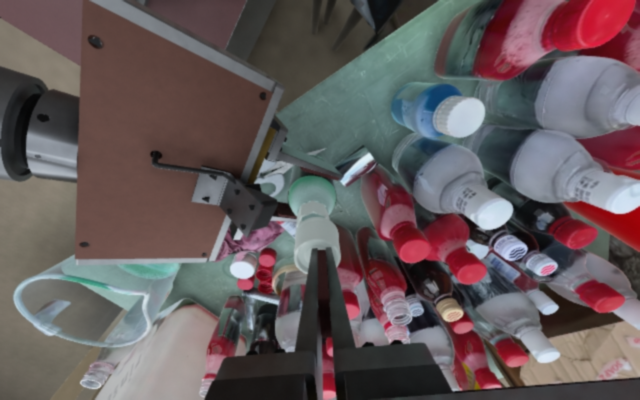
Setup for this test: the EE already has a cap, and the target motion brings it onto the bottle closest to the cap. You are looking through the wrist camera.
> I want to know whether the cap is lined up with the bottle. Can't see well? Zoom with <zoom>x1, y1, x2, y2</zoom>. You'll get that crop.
<zoom>260, 180, 360, 280</zoom>
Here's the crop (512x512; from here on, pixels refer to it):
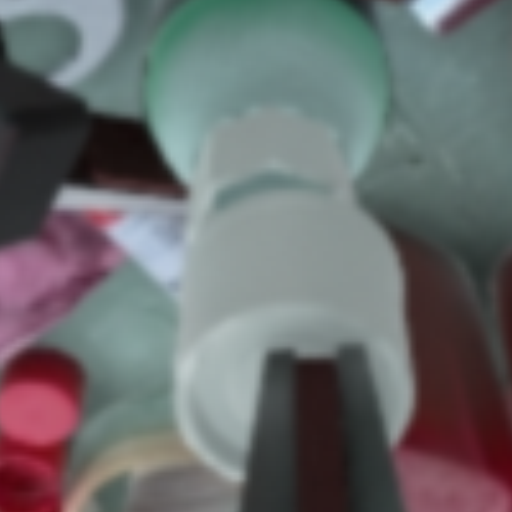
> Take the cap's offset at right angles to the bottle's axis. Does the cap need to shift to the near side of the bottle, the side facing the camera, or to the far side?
near
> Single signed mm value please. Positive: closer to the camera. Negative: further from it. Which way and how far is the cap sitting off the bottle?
-2
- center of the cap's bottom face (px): [291, 280]
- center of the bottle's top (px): [273, 235]
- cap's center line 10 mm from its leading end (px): [292, 322]
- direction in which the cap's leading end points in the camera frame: [-0.03, -0.43, 0.90]
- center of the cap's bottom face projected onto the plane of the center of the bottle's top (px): [289, 243]
